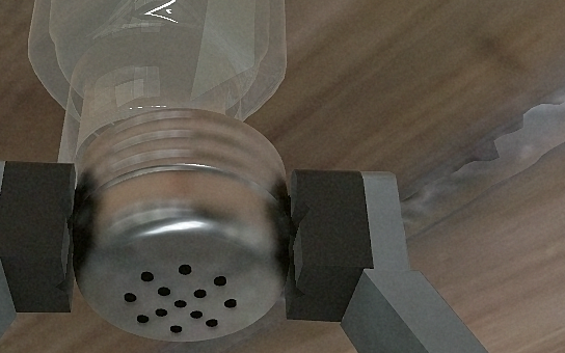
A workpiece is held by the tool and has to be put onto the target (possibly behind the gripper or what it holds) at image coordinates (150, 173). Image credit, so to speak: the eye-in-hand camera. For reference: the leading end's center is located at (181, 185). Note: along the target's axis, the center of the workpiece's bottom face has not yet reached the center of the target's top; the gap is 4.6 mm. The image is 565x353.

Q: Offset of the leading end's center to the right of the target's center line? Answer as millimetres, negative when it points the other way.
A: 5.0

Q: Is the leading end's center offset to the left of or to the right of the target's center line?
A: Right

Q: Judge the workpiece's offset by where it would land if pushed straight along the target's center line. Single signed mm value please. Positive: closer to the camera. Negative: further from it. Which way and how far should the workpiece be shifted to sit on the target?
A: -2.4

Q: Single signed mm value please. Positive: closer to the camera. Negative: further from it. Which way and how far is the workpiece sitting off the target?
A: 2.4
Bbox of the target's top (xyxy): [58, 105, 242, 232]
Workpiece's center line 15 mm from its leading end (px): (180, 261)
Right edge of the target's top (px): (243, 177)
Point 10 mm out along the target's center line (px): (147, 220)
